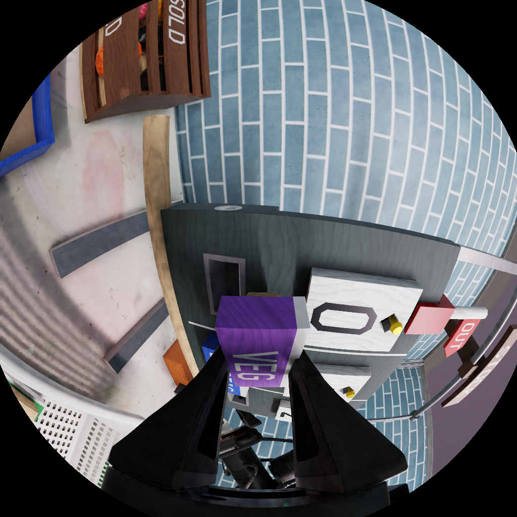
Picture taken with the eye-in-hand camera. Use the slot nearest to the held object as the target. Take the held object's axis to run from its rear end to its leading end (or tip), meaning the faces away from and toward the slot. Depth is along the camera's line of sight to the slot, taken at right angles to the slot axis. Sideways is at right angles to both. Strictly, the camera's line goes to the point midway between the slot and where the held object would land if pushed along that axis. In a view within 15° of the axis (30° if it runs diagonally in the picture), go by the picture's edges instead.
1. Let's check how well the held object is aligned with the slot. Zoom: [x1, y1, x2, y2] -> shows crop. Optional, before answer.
[180, 240, 370, 430]
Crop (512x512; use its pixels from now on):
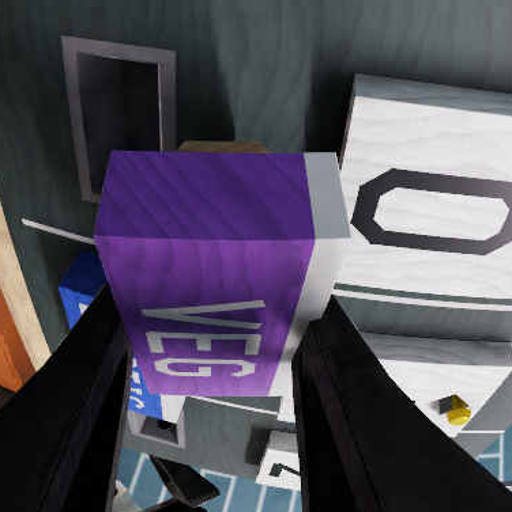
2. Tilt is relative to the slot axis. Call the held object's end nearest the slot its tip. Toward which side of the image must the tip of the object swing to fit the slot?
Right
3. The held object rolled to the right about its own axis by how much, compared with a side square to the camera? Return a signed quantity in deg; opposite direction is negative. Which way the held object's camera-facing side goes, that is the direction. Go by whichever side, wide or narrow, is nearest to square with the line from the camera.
0
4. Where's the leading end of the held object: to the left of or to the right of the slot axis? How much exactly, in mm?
Right, 27 mm
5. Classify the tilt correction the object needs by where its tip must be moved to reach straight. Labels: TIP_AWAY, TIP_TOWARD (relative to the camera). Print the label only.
TIP_AWAY
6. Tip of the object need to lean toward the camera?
No
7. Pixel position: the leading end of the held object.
[221, 197]
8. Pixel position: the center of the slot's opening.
[122, 136]
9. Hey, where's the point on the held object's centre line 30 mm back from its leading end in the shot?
[220, 317]
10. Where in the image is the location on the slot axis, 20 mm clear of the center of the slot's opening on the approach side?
[85, 185]
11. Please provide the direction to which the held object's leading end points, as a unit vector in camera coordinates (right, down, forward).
[0.02, -0.59, 0.81]
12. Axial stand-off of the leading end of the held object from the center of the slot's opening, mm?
8 mm
